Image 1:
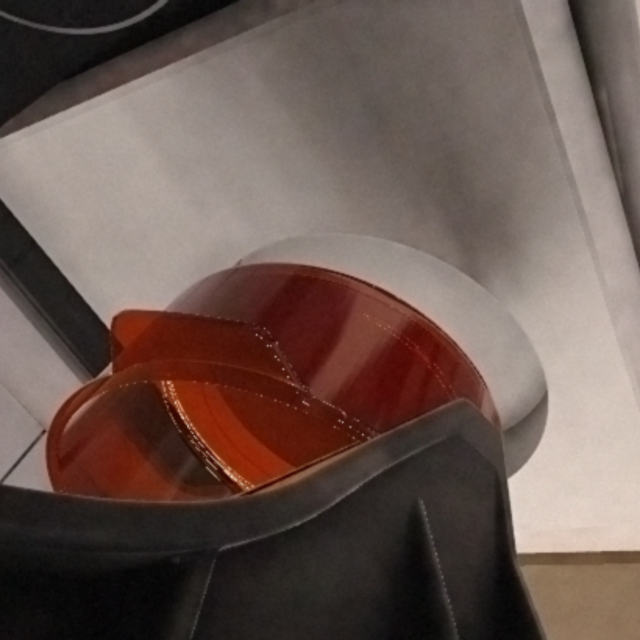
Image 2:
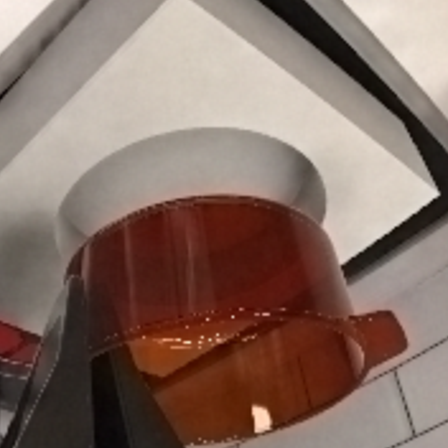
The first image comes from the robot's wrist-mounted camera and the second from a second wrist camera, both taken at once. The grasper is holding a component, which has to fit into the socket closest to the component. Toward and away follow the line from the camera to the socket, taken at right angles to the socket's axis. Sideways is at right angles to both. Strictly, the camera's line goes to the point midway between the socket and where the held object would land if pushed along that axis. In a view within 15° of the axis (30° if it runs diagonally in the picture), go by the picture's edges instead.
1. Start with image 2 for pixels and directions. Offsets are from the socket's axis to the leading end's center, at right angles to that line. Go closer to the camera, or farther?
Closer.
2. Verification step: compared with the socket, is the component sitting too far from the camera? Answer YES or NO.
YES
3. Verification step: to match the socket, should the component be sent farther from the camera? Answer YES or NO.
NO
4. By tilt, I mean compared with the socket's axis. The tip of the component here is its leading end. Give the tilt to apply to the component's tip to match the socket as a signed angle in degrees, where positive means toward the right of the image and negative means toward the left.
-1.8°
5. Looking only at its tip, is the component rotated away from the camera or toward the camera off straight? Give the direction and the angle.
Toward the camera, 2.3°
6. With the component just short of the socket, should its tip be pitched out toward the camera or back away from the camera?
Back away from the camera
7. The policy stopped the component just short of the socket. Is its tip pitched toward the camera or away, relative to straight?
Its tip is pitched toward the camera.
